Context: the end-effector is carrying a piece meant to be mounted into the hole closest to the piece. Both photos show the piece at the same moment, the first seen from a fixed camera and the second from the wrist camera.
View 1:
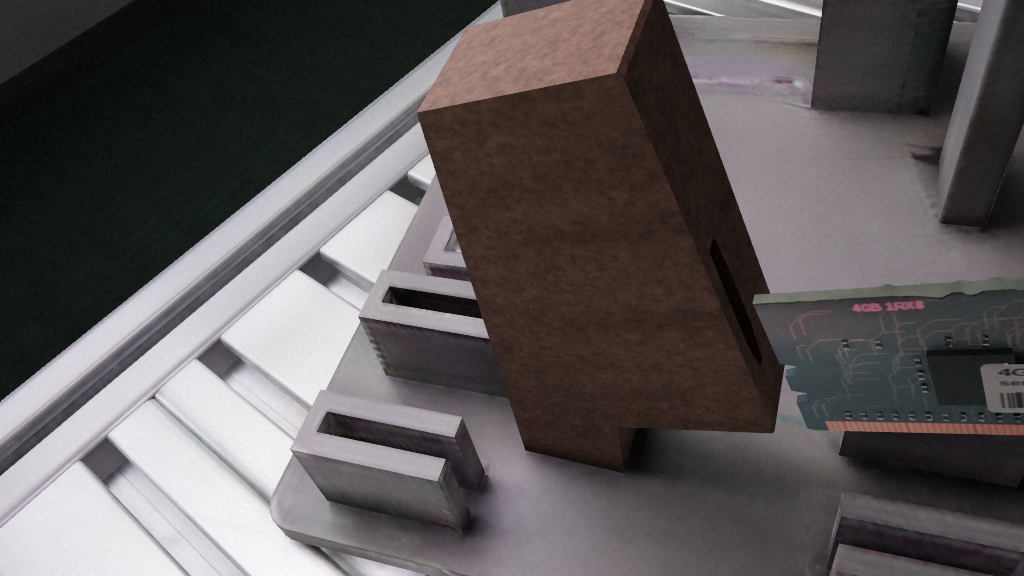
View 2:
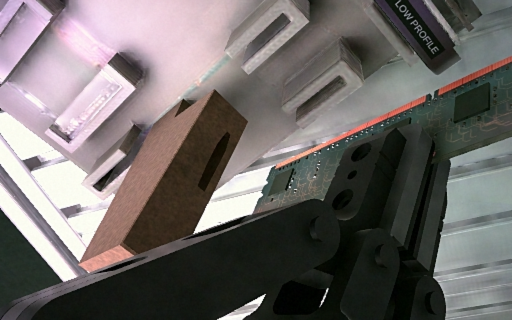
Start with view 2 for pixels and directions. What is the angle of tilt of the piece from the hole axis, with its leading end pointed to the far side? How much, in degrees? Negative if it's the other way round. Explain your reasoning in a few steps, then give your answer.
If it were straight, the piece would be seen about 47° from end-on
It's seen about 46° from end-on
Its back end leans 47 - 46 = 1° to the near side, so its leading end points to the far side
Answer: 1

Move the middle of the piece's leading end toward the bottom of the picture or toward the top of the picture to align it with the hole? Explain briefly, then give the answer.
Leading end at (260, 196), hole at (215, 159)
Gap along the axis ≈ 11.8 mm
Pushed straight in, it lands at (241, 204)
Its miss has a component of 52.5 px toward the bottom of the picture
Scale that way ≈ 2.48 px/mm
Offset = 52.5 / 2.48 = 21.2 mm
Answer: Up

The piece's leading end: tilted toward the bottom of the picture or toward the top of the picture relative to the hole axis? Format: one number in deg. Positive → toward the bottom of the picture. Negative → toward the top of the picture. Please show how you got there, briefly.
Leading end at (260, 196)
50 mm back along its center line: (365, 152)
If it were straight, that would be at (366, 150)
The difference has a component of 1.6 px toward the bottom of the picture
At about 3.17 px/mm, that's 1.6 / 3.17 = 0.5 mm
Its back end leans asin(0.5 / 50) = 1° that way, so its leading end points toward the top of the picture
Answer: -1

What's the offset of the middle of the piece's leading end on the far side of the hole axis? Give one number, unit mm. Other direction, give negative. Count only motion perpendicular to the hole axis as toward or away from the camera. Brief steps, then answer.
View 2: leading end at (260, 196), hole at (215, 159)
View 1: leading end at (783, 367), hole at (738, 306)
Let g be the gap along the axis, d the offset away from view 2's camera, and s the offset downward in view 2
s ≈ 21.1 mm
In view 2 it looks 8.2 mm out along the axis: 0.7 g + 0.72 d - 0.06 s = 8.2
In view 1 it looks 8.9 mm across the axis (down is positive): 0.94 d + 0.35 s = 8.9
Solving: g = 11.9 mm, d = 1.6 mm
Answer: 1.6
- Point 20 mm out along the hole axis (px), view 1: (864, 302)
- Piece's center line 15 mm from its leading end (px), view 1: (897, 365)
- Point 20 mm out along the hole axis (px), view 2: (247, 140)
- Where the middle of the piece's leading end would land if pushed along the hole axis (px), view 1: (702, 367)
